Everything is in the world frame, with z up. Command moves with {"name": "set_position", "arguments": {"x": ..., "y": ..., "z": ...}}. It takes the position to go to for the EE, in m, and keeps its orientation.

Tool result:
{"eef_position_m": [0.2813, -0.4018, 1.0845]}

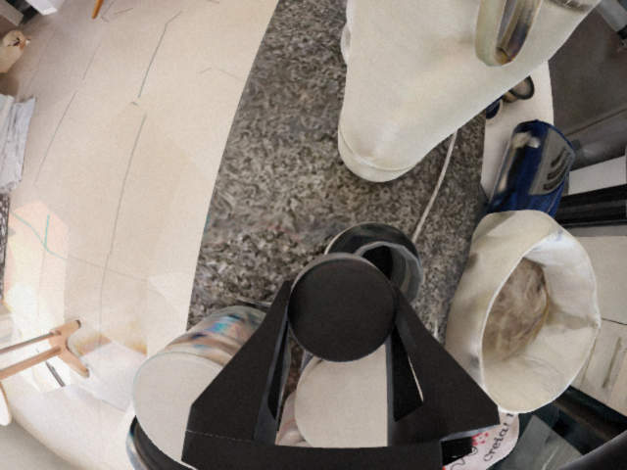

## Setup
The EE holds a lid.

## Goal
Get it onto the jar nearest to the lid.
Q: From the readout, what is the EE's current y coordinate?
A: -0.4018

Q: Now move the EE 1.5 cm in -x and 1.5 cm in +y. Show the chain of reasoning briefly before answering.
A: Now at [0.2813, -0.4018, 1.0845]
Move by [-0.0150, 0.0150, 0.0000]
x: 0.2813 - 0.0150 = 0.2663
y: -0.4018 + 0.0150 = -0.3868
z: 1.0845 + 0.0000 = 1.0845
=> {"name": "set_position", "arguments": {"x": 0.2663, "y": -0.3868, "z": 1.0845}}
